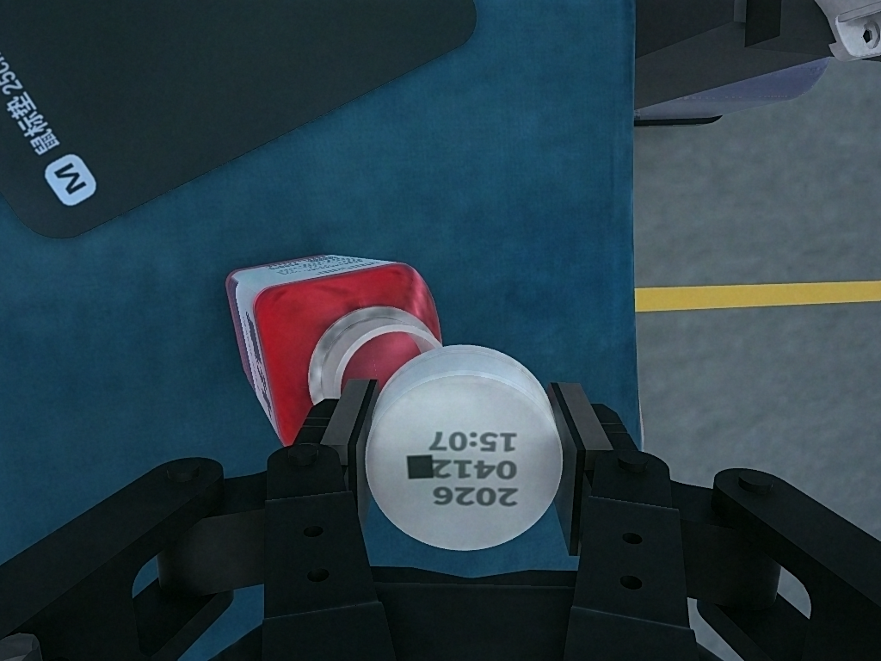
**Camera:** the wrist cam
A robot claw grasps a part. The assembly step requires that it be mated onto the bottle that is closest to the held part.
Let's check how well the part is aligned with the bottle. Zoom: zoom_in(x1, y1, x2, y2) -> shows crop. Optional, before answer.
zoom_in(270, 220, 600, 550)
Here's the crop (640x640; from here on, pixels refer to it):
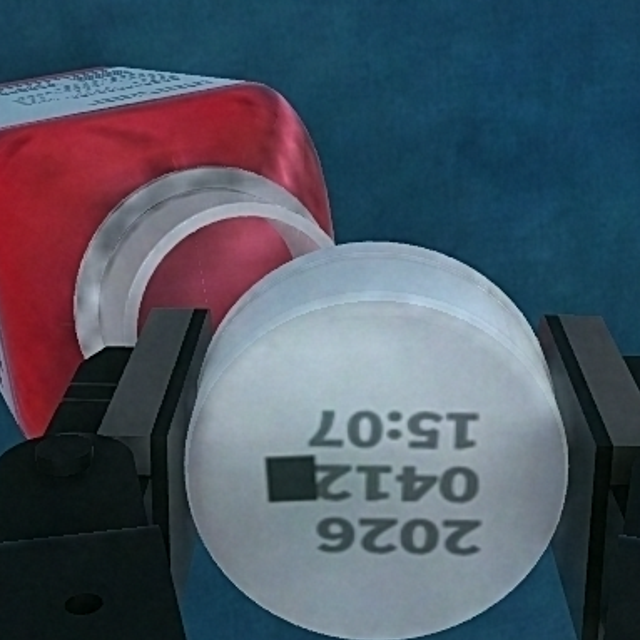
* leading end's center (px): (373,408)
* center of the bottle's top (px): (244,324)
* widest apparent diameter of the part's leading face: 354 px
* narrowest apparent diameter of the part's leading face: 323 px
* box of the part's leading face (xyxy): [197, 240, 550, 564]
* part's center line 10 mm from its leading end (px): (375,448)
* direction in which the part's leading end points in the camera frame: [0.02, -0.28, 0.96]
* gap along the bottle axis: 35.5 mm
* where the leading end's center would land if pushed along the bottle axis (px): (273,341)
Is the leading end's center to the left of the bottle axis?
no
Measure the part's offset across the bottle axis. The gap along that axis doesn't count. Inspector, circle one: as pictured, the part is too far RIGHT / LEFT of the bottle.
Right
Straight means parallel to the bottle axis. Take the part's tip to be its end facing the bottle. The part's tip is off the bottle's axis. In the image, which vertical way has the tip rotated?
Up
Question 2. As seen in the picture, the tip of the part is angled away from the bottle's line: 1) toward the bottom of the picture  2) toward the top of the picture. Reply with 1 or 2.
2
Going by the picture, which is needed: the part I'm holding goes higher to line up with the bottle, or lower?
higher
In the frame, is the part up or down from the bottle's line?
It's down from the line in the frame.
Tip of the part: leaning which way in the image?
Right
